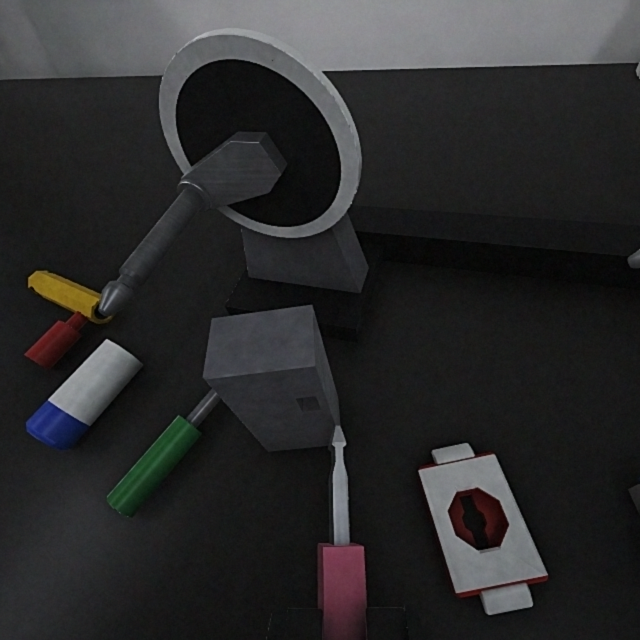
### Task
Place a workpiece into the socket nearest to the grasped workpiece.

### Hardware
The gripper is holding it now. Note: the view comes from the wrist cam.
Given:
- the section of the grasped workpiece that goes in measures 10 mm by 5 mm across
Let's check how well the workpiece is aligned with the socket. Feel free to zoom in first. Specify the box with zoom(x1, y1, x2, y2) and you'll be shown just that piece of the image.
zoom(220, 340, 440, 560)
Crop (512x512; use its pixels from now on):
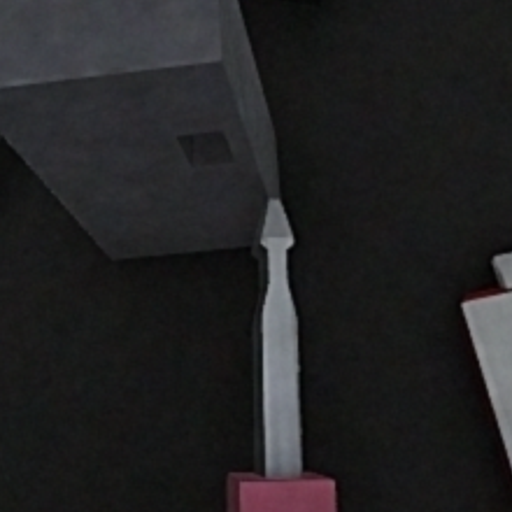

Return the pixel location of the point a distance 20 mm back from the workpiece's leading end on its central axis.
(274, 348)

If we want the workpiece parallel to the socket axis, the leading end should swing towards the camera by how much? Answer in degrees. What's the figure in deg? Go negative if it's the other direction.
-8

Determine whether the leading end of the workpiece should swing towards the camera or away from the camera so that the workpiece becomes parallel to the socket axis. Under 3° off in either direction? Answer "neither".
away

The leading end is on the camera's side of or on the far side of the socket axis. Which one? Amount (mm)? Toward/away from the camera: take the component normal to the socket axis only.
0.4 mm to the camera's side

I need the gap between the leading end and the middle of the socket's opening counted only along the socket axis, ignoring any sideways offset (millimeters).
9.4

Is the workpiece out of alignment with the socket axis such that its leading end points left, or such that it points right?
right

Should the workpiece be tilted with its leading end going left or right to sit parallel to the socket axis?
left

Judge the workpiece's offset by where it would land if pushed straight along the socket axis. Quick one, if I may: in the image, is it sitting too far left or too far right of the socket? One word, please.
right

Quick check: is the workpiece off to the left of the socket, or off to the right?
It's off to the right.

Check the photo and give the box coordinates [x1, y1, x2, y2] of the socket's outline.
[175, 130, 235, 167]

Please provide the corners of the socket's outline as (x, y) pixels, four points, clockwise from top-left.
(175, 136), (223, 130), (235, 162), (191, 167)

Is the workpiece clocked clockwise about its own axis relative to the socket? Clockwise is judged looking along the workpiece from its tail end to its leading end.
yes

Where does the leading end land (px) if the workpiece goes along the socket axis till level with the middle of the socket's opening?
(266, 145)

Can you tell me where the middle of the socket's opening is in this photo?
(206, 149)

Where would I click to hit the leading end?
(271, 203)

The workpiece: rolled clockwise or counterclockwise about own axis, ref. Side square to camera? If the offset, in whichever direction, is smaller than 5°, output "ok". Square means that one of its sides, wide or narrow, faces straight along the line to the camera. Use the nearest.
clockwise

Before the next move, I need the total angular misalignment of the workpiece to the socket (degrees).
9
